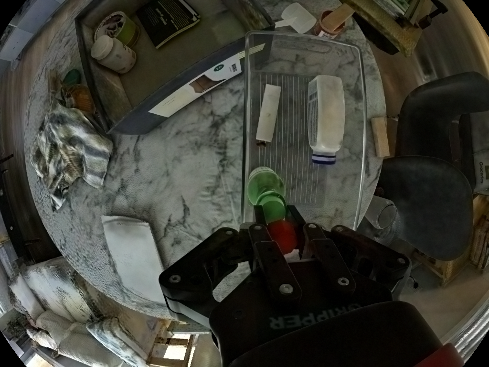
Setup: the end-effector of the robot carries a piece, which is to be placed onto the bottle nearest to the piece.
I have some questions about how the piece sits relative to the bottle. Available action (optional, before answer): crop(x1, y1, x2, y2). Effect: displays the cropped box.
crop(220, 180, 320, 280)
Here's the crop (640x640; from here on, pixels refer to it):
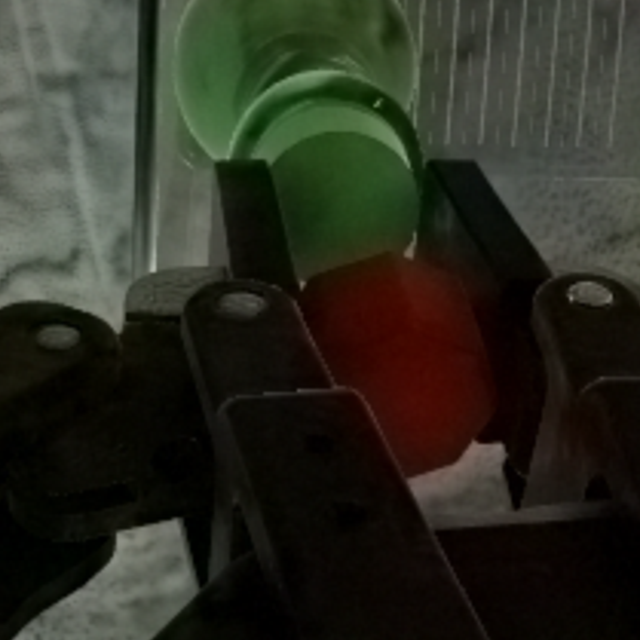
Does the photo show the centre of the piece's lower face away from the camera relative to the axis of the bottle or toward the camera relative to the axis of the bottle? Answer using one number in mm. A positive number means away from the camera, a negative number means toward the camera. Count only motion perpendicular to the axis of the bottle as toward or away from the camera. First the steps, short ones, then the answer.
Leading end at (376, 338), bottle at (338, 211)
Gap along the axis ≈ 21.0 mm
Pushed straight on, it lands at (357, 273)
Its miss has a component of 65.0 px away from the camera
Scale that way ≈ 7.06 px/mm
Offset = 65.0 / 7.06 = 9.2 mm
Answer: 9.2
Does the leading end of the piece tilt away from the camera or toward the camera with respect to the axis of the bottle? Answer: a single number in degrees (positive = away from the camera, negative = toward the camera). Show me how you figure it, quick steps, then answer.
If it were straight, the piece would be seen about 26° from end-on
It's seen about 39° from end-on
Its rear end leans 39 - 26 = 13° away from the camera, so its leading end points toward the camera
Answer: -13
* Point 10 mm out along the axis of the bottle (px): (346, 237)
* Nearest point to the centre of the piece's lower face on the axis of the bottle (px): (355, 270)
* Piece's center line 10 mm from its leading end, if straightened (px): (387, 376)
